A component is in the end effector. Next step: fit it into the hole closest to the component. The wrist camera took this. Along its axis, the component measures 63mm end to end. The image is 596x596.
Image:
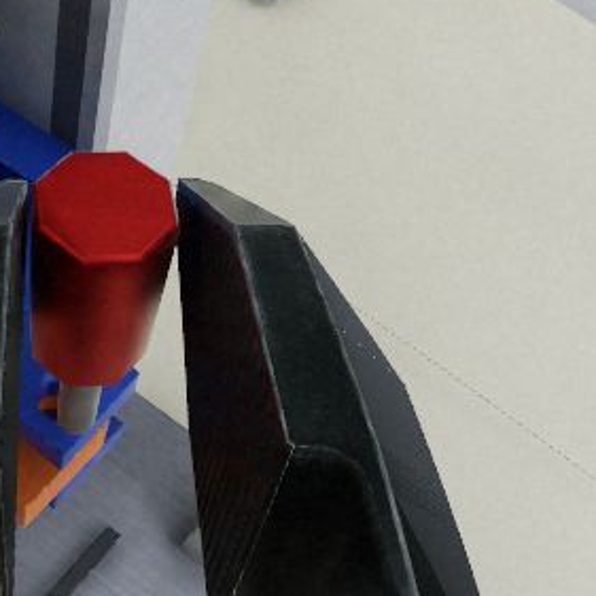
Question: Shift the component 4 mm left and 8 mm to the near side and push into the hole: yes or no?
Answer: No. That move goes the wrong way. Tilt the component's upper end 2.6° to the far side, pivoting on its lower end. Shift the component 4 mm left and 8 mm to the far side. Then slide it straight in.
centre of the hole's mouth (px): (58, 397)
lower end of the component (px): (74, 428)
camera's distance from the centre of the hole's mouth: 14.5 cm
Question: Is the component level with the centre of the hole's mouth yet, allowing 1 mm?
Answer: no
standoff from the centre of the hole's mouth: 5 mm
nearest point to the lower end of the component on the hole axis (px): (60, 386)
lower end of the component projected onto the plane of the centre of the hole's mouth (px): (72, 438)
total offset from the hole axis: 8 mm
